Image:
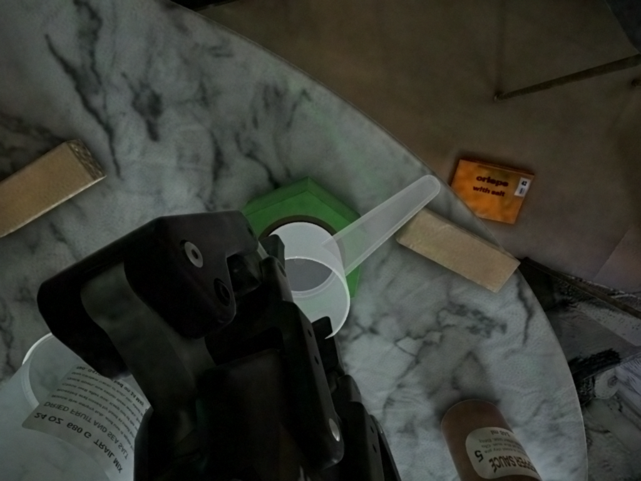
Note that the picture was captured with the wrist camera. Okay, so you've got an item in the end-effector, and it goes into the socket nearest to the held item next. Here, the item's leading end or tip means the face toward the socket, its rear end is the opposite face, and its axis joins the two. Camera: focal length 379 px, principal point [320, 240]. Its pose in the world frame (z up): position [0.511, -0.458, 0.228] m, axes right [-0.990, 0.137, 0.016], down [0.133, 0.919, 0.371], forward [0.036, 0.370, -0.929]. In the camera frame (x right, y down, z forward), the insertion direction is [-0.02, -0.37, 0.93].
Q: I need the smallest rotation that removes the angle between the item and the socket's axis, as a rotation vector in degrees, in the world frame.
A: [0, 1, 0]
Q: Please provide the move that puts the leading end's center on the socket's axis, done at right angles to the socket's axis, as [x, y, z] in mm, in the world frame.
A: [0.8, 1.7, 0.0]
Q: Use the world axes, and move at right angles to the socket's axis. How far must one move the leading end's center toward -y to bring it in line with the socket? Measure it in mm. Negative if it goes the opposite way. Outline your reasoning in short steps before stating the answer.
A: Move to the right ≈ -0.4 mm, along [-0.97, 0.23, 0.00]
Move away from the viewer ≈ 1.9 mm, along [0.23, 0.97, 0.00]
y: -0.4 × 0.23 + 1.9 × 0.97 = 1.8 mm
Answer: -1.8
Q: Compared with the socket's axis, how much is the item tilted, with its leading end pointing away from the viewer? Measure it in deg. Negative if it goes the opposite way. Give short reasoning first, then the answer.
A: If it were straight, the item would be seen about 25° from end-on
It's seen about 25° from end-on
Its rear end leans 25 - 25 = 0°
Answer: 0
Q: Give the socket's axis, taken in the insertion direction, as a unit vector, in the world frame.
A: [0.00, 0.00, -1.00]
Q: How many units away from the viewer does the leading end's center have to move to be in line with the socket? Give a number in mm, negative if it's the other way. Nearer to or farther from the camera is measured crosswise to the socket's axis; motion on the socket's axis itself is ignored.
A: +1.9
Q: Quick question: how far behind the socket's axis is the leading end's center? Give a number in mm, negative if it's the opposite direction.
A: -1.9
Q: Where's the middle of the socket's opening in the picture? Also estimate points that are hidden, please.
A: [299, 259]
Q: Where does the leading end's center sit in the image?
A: [299, 259]
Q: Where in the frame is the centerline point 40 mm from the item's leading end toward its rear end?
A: [297, 296]
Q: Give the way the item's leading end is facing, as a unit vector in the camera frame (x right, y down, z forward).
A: [-0.03, -0.37, 0.93]
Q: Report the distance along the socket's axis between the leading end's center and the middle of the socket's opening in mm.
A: 3.3 mm
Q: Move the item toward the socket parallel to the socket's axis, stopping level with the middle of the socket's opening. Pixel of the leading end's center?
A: [300, 256]
